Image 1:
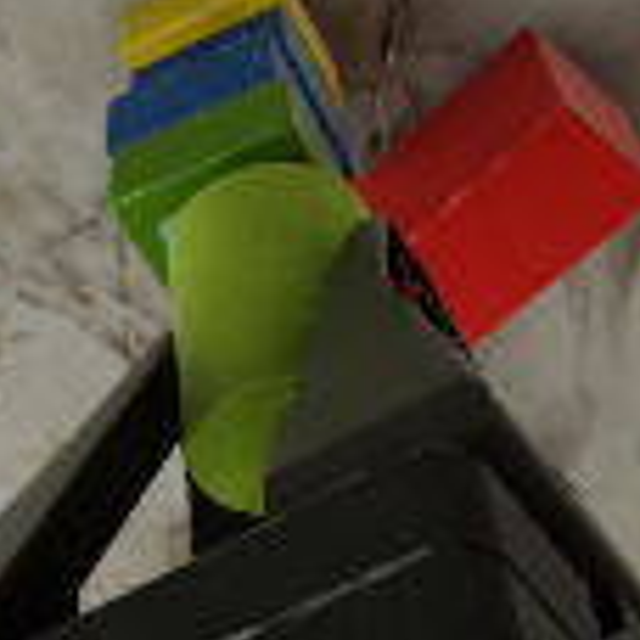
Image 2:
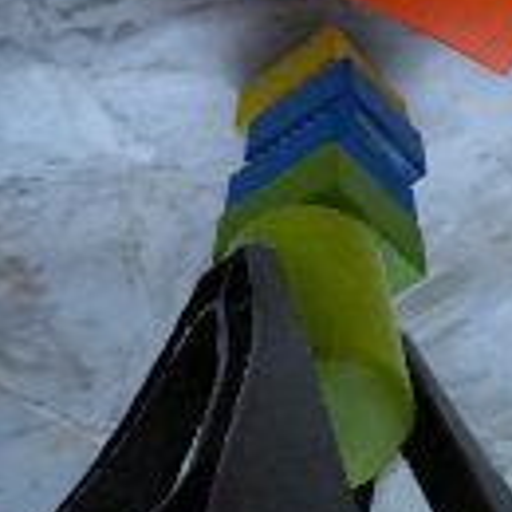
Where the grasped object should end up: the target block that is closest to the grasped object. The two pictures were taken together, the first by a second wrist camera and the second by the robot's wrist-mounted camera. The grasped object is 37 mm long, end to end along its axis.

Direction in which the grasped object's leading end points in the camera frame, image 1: [-0.12, -0.68, 0.72]
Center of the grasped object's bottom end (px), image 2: [302, 269]
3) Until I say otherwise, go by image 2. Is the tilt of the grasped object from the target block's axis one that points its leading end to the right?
No
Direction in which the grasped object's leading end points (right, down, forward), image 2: [-0.18, -0.44, 0.88]
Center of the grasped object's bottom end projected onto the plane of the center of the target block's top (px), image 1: [269, 225]
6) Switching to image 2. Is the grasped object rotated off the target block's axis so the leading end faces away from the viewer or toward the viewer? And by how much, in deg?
Away, 5.0°
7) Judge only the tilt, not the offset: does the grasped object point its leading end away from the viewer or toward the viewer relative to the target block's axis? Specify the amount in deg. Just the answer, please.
Away, 5.0°
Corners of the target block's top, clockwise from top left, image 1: [101, 206], [286, 122], [373, 271], [201, 343]
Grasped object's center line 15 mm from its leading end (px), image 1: [283, 315]
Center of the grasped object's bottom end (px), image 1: [270, 237]
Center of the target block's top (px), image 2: [321, 271]
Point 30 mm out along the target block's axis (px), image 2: [319, 404]
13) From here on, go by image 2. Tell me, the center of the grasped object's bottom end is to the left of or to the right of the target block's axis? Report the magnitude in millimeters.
Left, 3.3 mm
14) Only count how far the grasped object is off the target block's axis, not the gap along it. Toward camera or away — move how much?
3.2 mm away from the camera.
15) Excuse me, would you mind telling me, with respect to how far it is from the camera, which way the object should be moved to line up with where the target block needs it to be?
Farther from the camera
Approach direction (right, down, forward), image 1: [-0.06, -0.60, 0.80]
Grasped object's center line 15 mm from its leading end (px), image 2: [308, 326]
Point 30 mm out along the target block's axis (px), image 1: [249, 385]
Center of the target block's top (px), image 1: [241, 239]
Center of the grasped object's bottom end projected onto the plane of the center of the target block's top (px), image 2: [303, 258]
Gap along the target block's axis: 3.0 mm
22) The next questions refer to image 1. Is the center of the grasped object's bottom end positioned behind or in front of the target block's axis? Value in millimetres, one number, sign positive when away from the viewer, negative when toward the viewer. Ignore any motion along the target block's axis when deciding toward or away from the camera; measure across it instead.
-2.2
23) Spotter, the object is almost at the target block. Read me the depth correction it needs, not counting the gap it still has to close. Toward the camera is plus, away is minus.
-2.2 mm
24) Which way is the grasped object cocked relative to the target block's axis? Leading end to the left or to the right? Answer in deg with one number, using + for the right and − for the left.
-3.3
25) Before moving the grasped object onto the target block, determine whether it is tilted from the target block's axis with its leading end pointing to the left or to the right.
Left
